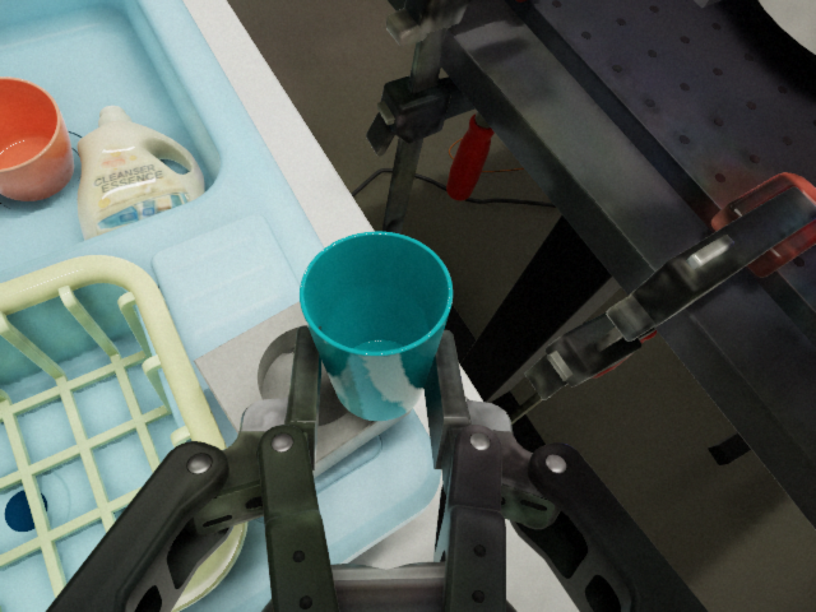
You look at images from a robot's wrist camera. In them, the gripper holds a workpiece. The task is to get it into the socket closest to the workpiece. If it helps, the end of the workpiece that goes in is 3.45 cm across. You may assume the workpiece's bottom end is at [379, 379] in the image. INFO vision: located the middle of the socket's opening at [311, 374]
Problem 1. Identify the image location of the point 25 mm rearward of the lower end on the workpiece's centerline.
[378, 342]
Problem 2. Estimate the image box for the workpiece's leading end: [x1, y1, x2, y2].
[334, 341, 424, 422]
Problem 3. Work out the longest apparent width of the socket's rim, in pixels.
107
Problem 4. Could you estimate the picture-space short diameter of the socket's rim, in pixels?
101
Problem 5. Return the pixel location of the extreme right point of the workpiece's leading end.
[424, 382]
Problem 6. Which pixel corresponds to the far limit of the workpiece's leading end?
[383, 341]
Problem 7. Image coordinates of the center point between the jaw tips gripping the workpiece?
[373, 345]
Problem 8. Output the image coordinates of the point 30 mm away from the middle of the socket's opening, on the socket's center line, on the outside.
[309, 343]
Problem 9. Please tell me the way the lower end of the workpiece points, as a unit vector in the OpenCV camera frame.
[-0.02, 0.56, 0.83]
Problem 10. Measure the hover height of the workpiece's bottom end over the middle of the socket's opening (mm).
5
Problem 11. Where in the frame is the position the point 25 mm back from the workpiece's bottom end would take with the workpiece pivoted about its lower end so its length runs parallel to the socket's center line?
[387, 355]
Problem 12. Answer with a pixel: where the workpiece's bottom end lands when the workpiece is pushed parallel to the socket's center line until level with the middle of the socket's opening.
[378, 384]
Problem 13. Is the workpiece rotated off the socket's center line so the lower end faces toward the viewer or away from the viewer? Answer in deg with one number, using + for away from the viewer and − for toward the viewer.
-10
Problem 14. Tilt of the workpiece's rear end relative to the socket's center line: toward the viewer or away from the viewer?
Away
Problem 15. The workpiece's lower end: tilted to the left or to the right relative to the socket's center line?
Right
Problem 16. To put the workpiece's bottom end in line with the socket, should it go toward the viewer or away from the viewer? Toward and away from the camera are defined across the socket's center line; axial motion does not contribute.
Away
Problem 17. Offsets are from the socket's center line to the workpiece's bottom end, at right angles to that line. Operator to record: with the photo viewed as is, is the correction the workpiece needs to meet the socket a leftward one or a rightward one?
Leftward
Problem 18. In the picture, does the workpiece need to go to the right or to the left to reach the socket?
It needs to go to the left.
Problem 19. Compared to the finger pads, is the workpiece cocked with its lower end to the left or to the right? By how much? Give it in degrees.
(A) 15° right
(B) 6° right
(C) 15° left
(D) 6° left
B
